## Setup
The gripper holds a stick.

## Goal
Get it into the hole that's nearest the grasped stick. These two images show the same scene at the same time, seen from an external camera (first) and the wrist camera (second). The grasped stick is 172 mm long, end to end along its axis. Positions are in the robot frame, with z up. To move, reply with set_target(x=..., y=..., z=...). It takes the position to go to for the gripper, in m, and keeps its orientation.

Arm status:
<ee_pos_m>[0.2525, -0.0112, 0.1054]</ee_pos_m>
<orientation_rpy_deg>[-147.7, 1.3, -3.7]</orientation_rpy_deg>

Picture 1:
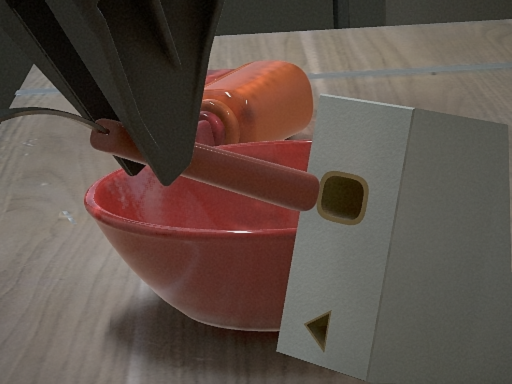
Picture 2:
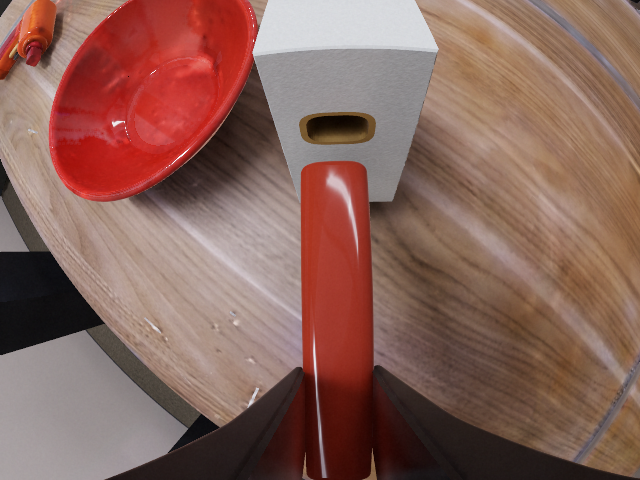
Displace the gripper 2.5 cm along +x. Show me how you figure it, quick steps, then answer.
Now at [0.2525, -0.0112, 0.1054]
Move by [0.0250, 0.0000, 0.0000]
x: 0.2525 + 0.0250 = 0.2775
y: -0.0112 + 0.0000 = -0.0112
z: 0.1054 + 0.0000 = 0.1054
=> set_target(x=0.2775, y=-0.0112, z=0.1054)
